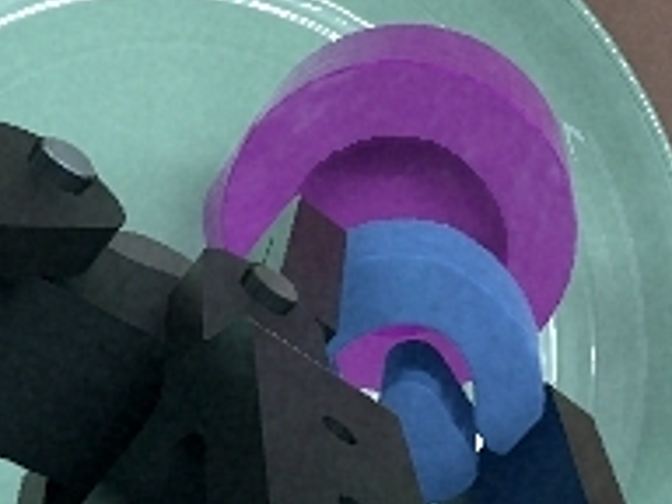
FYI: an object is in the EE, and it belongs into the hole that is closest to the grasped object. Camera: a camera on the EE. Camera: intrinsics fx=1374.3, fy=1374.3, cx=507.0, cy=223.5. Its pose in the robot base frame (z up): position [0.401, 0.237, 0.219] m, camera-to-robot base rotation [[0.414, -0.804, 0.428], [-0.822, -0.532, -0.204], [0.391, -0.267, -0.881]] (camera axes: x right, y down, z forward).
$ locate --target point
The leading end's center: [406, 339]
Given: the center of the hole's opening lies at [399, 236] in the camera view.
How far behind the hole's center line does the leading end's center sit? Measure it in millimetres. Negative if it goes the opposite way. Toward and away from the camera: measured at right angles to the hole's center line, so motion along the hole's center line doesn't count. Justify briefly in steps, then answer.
Leading end at [406, 339], hole at [399, 236]
Gap along the axis ≈ 47.0 mm
Pushed straight in, it lands at [424, 208]
Its miss has a component of 31.5 px toward the viewer
Scale that way ≈ 6.18 px/mm
Offset = 31.5 / 6.18 = 5.1 mm
Final answer: -5.1
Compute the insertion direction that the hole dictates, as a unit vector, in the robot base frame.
[0.67, 0.00, -0.74]
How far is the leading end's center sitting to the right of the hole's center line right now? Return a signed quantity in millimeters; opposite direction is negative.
+3.1
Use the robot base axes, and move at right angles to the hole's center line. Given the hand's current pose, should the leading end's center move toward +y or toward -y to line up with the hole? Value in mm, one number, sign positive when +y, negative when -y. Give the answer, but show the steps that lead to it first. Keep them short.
Move to the right ≈ -3.1 mm, along [0.31, -0.91, 0.28]
Move away from the viewer ≈ 5.1 mm, along [-0.67, -0.42, -0.61]
y: -3.1 × -0.91 + 5.1 × -0.42 = 0.7 mm
Final answer: +0.7
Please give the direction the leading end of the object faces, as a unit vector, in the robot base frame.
[0.67, 0.00, -0.74]
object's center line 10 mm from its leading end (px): [401, 376]
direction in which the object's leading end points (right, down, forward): [-0.01, -0.34, 0.94]
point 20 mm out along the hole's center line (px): [390, 286]
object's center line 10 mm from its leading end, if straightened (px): [400, 377]
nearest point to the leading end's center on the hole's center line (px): [374, 373]
